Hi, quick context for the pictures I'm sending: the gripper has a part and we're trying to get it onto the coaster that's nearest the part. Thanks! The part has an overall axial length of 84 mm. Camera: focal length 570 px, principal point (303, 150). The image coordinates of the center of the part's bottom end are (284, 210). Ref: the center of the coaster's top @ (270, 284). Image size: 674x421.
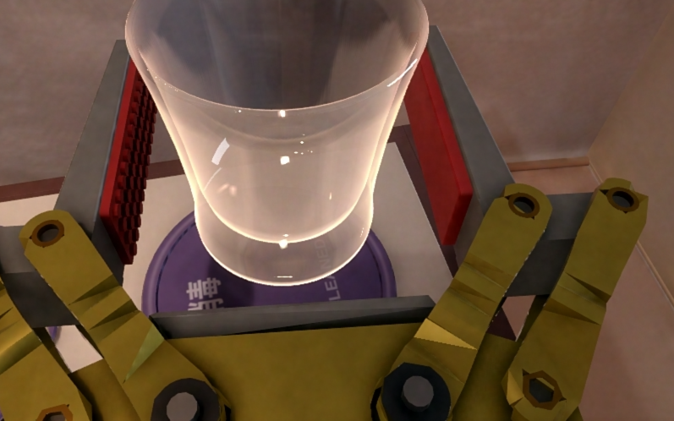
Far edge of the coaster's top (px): (267, 185)
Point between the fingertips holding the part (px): (279, 50)
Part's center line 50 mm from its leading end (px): (281, 108)
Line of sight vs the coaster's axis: 29°
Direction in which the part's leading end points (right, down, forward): [-0.01, 0.67, 0.74]
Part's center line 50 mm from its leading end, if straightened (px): (282, 109)
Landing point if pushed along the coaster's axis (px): (284, 232)
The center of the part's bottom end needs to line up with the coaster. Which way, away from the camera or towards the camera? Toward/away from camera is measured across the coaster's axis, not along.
Towards
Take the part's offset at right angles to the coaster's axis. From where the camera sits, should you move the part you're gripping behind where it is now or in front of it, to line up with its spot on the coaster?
In front
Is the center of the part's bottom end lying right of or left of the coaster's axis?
Right
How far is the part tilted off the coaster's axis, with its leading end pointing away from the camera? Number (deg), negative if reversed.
0
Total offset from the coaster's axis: 22.3 mm
